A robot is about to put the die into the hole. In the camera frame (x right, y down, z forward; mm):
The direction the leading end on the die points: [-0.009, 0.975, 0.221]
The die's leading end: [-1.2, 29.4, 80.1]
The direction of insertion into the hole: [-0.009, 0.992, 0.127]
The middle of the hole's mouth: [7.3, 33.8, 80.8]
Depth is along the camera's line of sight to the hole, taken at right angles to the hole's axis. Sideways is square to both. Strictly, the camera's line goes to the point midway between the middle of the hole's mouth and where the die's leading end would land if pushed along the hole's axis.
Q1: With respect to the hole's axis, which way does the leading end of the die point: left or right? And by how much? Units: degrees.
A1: 0°

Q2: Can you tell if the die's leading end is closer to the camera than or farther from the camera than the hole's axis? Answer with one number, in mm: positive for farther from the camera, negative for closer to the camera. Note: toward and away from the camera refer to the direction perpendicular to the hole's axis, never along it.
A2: -0.4

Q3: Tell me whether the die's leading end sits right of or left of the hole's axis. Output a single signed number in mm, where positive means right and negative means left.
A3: -8.5

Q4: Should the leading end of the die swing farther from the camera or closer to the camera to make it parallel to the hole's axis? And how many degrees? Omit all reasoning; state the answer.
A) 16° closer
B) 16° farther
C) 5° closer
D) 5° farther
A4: C
